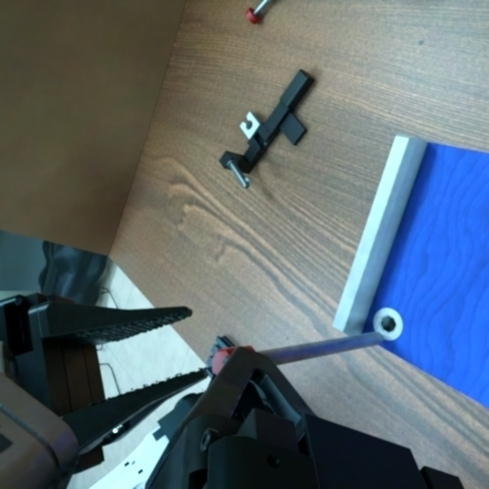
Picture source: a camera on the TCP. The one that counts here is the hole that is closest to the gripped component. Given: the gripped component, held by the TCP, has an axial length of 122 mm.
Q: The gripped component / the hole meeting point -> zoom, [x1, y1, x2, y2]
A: [330, 280, 430, 380]
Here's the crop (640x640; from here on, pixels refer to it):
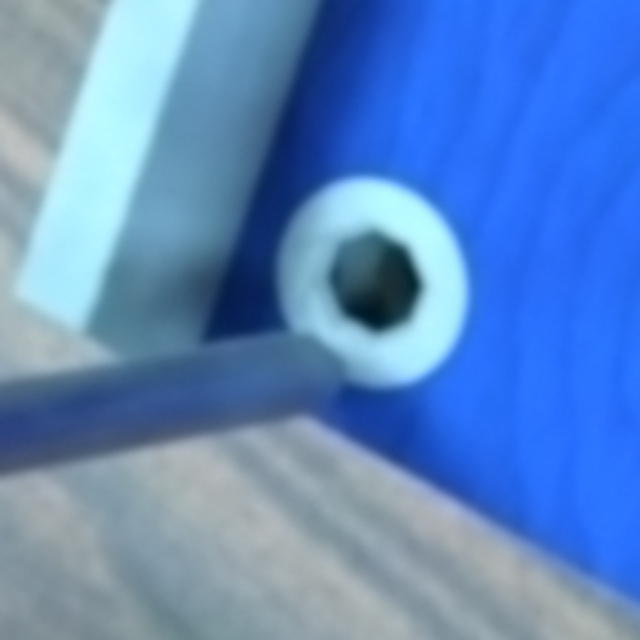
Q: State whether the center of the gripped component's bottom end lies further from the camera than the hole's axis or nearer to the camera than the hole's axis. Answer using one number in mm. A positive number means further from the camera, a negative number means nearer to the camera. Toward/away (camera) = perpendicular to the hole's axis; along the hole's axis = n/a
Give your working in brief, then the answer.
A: Leading end at (331, 367), hole at (369, 282)
Gap along the axis ≈ 1.4 mm
Pushed straight in, it lands at (339, 366)
Its miss has a component of 44.8 px further from the camera
Scale that way ≈ 10.16 px/mm
Offset = 44.8 / 10.16 = 4.4 mm
=> 4.4
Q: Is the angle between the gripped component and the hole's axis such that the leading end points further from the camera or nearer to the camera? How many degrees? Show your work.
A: Leading end at (331, 367)
30 mm back along its center line: (146, 401)
If it were straight, that would be at (140, 395)
The difference has a component of 4.4 px nearer to the camera
At about 10.41 px/mm, that's 4.4 / 10.41 = 0.4 mm
Its tail end leans asin(0.4 / 30) = 1° that way, so its leading end points further from the camera
=> further, 1°
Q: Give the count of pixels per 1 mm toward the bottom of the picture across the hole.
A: 11.6
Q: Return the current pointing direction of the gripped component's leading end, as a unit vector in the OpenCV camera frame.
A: [0.71, 0.05, 0.70]
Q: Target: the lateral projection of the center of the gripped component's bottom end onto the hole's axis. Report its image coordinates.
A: (361, 283)
